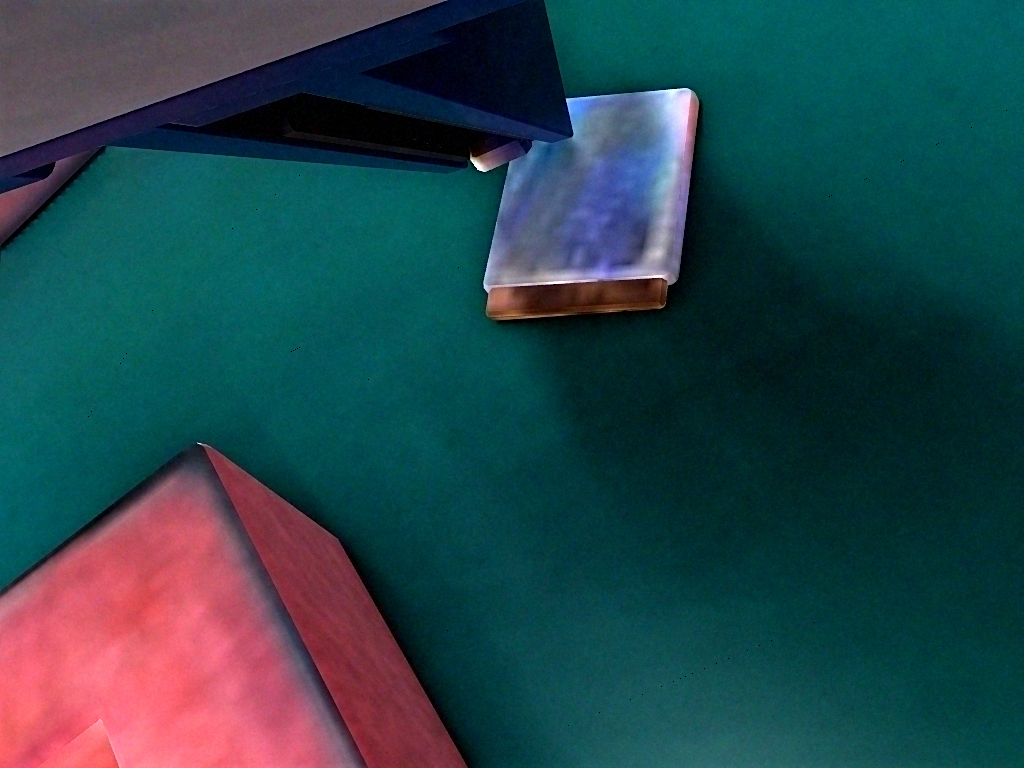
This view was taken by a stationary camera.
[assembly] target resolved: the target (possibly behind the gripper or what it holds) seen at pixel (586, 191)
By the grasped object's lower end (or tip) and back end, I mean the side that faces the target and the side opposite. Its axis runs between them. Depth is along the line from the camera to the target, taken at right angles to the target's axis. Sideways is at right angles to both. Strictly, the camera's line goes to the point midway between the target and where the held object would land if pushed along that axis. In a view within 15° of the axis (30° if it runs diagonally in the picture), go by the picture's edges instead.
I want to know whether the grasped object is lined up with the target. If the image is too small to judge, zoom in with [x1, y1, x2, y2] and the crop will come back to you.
[280, 0, 830, 550]
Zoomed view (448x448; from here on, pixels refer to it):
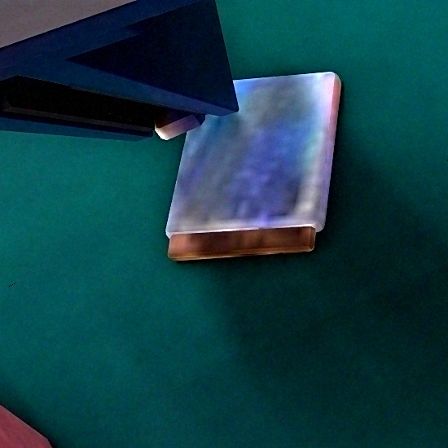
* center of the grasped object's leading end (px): (179, 104)
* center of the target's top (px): (249, 156)
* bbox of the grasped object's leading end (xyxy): [154, 68, 206, 142]
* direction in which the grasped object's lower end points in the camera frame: [0.43, 0.47, 0.77]
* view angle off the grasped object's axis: 49 degrees
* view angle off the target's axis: 42 degrees
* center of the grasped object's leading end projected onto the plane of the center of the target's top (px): (208, 148)
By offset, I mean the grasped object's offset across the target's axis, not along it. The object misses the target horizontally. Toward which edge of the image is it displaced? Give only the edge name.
left
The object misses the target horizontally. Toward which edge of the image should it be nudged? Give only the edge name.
right
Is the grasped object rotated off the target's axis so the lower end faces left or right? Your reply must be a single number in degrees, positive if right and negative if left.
+1
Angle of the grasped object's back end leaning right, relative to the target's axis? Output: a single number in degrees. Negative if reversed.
-1
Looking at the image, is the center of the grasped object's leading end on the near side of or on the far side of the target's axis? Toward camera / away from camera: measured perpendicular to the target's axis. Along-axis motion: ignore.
far side
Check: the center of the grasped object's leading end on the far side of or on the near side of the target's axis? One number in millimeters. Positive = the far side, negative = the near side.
+7.3
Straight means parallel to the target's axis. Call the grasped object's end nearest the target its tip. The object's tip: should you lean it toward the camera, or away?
away
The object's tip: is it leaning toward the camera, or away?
toward
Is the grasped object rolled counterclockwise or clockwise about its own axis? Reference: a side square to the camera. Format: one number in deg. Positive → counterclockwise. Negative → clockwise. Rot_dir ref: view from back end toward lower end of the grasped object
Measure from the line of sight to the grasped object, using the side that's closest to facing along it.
-19
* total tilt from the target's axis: 3 degrees
